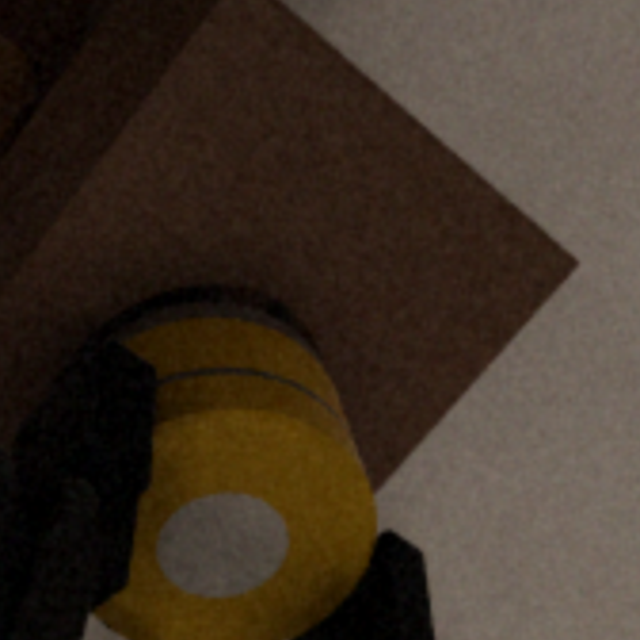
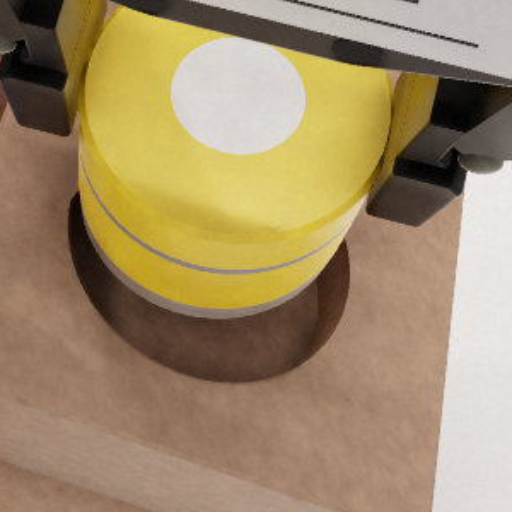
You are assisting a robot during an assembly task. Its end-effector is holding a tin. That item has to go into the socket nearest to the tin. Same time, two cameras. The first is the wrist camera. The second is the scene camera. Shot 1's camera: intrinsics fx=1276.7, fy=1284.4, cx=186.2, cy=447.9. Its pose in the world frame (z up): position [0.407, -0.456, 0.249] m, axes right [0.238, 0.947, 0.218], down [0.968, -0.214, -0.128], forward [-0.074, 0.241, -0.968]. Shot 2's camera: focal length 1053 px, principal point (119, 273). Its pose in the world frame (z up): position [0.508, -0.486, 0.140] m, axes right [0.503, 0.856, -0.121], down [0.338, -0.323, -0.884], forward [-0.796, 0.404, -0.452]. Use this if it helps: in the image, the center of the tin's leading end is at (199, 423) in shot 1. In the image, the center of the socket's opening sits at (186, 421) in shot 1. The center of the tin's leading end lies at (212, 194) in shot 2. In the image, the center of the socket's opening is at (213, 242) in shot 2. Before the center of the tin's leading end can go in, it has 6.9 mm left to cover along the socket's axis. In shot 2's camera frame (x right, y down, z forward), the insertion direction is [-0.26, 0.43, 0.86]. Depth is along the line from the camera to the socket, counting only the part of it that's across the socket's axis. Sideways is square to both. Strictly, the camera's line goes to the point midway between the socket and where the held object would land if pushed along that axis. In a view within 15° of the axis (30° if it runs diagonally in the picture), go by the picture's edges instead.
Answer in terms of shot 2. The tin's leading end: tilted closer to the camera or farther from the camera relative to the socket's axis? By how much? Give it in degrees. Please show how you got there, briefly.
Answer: Leading end at (212, 194)
20 mm back along its center line: (230, 124)
If it were straight, that would be at (266, 116)
The difference has a component of 23.8 px closer to the camera
At about 6.13 px/mm, that's 23.8 / 6.13 = 3.9 mm
Its rear end leans asin(3.9 / 20) = 11° that way, so its leading end points farther from the camera
Answer: Farther, 11°
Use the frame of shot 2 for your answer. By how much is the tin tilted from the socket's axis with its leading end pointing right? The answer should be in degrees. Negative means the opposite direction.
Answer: 9
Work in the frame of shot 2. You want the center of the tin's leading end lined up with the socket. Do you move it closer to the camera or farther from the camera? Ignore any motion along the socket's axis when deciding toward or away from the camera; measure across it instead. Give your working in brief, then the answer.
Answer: Shot 2: leading end at (212, 194), socket at (213, 242)
Shot 1: leading end at (199, 423), socket at (186, 421)
Let g be the gap along the axis, d the offset away from shot 2's camera, and s the offset to the right in shot 2
s ≈ -4.1 mm
In shot 2 it looks 5.3 mm out along the axis: 0.57 g + 0.82 d + 0.02 s = 5.3
In shot 1 it looks 1.1 mm out along the axis: 0.64 g - 0.07 d + 0.77 s = 1.1
Solving: g = 6.8 mm, d = 1.8 mm
Answer: Closer
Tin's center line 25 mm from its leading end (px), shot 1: (220, 536)
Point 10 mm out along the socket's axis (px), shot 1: (210, 461)
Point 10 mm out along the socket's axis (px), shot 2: (237, 209)
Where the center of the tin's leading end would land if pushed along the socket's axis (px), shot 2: (196, 217)
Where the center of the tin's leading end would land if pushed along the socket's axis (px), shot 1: (182, 396)
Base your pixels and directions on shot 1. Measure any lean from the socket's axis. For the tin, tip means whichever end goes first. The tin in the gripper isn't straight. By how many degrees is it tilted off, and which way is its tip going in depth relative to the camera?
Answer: 8°, tip away from the camera
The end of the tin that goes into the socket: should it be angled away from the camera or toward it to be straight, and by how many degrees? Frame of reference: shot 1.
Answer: Toward the camera, 8°
